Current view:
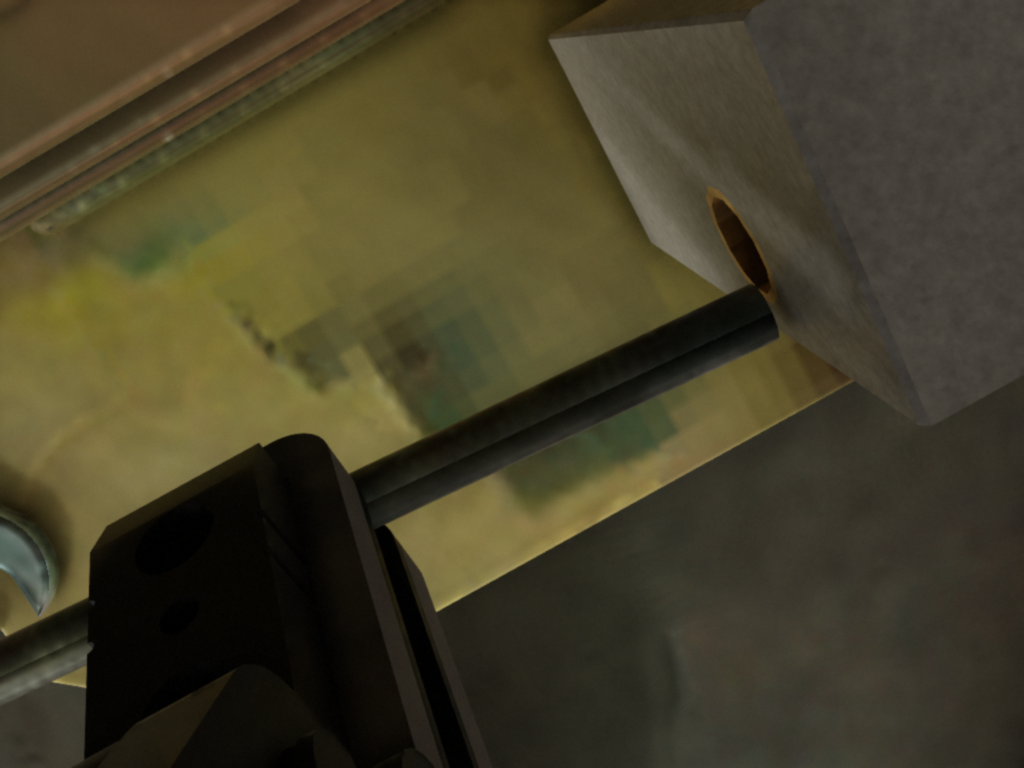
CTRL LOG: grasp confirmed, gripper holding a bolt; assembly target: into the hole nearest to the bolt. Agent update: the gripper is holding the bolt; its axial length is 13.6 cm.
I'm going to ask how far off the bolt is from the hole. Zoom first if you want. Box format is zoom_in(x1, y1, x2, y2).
zoom_in(430, 90, 920, 580)
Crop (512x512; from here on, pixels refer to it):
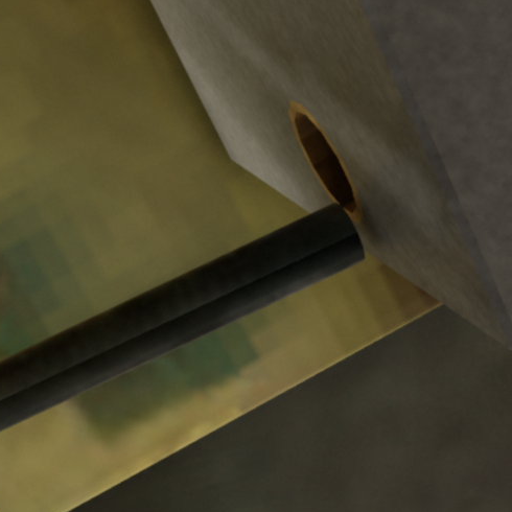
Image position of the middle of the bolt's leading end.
(349, 231)
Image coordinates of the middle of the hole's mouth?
(324, 162)
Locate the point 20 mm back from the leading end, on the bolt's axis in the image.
(143, 329)
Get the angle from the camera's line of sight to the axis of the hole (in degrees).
78
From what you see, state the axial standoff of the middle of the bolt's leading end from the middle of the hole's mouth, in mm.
1.7
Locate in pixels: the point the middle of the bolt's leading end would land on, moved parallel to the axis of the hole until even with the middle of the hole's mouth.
(365, 222)
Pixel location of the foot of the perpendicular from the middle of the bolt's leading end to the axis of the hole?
(308, 171)
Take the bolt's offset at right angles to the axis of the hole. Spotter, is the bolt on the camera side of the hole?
Yes
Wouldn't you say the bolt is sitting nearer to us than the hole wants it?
Yes
